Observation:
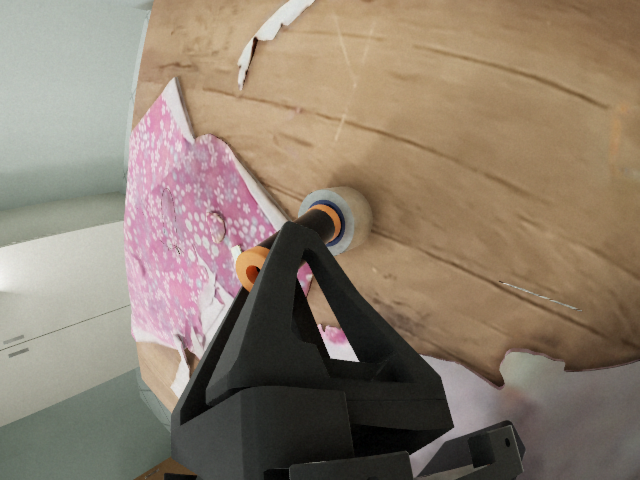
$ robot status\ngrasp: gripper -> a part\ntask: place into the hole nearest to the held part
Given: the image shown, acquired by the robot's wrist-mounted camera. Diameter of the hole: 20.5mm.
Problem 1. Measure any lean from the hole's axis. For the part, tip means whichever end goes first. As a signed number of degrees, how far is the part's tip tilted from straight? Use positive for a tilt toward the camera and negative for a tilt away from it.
-4°
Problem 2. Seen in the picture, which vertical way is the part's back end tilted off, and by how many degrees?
Down, 12°
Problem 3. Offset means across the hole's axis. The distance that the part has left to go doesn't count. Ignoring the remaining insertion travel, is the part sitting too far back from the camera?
No.
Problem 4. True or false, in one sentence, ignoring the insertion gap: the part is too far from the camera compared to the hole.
False, it is not too far from the camera.
